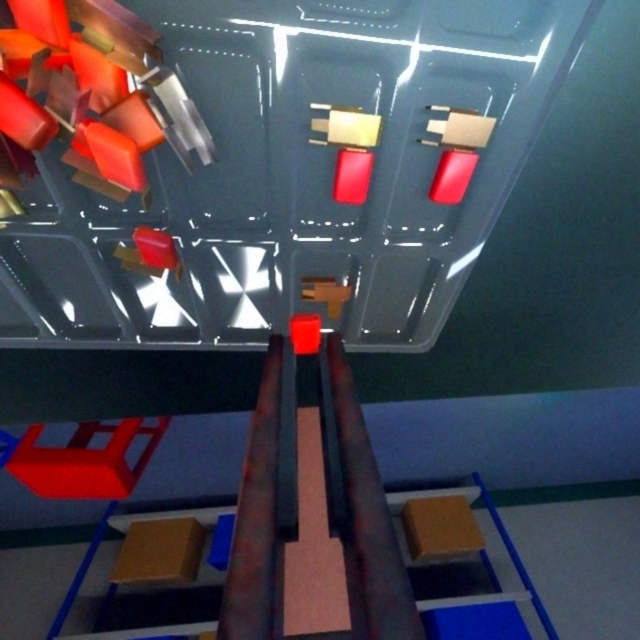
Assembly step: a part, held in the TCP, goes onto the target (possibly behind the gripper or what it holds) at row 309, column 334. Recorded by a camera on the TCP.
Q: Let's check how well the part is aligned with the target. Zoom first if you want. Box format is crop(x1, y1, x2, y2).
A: crop(250, 250, 380, 380)
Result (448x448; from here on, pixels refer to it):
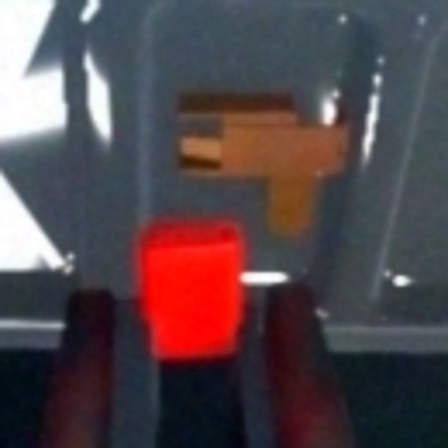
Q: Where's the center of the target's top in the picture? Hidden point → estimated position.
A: [290, 204]
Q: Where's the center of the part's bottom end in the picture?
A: [190, 276]
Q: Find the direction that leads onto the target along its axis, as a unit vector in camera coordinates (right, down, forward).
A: [-0.07, -0.63, 0.77]
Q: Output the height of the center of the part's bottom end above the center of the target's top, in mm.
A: 13.7
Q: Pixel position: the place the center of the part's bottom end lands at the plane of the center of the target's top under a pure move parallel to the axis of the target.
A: [187, 180]
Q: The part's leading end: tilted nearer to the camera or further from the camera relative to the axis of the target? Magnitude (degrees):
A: 7° further
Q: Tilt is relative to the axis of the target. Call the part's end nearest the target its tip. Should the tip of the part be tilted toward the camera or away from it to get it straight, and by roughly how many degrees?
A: Toward the camera, 7°
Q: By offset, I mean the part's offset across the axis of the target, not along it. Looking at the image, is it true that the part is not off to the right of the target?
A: Yes
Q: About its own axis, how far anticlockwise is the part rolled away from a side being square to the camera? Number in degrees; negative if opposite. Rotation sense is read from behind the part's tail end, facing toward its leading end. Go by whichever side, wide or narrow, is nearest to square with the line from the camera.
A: -2
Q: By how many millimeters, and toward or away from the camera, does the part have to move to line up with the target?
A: 4.1 mm away from the camera.
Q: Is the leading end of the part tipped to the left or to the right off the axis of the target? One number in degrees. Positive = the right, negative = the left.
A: -1
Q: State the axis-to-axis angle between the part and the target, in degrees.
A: 7
